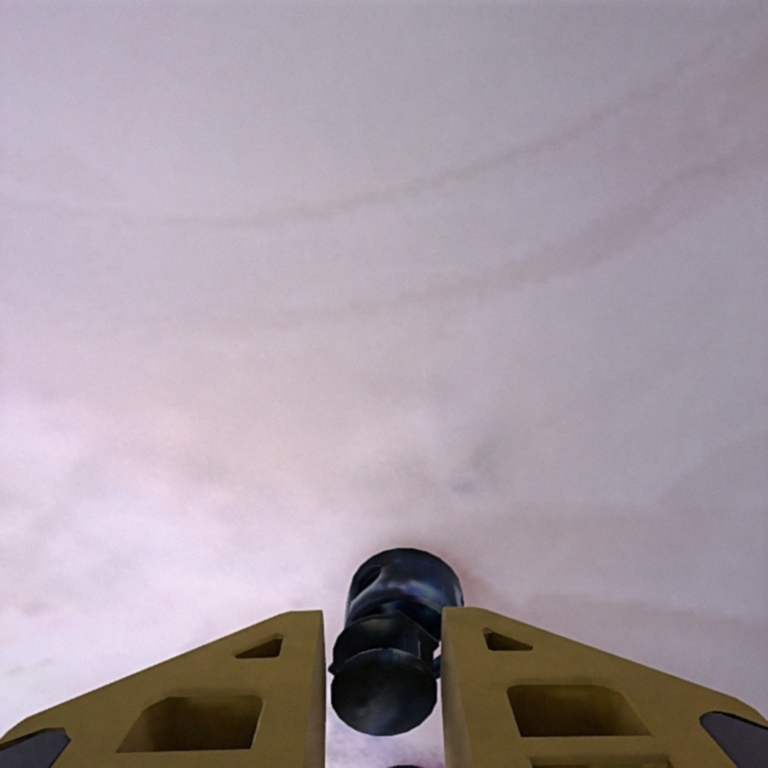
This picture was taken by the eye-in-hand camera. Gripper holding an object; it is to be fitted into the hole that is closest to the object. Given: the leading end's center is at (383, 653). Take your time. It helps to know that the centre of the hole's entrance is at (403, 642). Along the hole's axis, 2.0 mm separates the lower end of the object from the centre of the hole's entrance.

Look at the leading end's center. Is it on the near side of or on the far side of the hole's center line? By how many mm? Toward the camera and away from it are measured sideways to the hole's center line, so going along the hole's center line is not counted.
0.2 mm to the far side

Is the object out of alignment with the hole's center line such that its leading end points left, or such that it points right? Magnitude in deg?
4° left

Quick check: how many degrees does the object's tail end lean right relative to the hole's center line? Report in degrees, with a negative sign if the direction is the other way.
+4

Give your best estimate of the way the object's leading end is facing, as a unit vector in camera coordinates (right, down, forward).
[-0.02, -0.39, 0.92]

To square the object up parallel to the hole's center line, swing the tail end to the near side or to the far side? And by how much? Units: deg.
1° to the far side

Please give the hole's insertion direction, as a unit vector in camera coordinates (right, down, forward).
[0.06, -0.40, 0.91]

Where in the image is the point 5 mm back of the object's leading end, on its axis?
(383, 682)

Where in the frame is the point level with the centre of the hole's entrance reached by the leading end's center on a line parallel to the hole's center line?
(384, 641)

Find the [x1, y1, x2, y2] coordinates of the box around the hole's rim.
[353, 602, 453, 680]
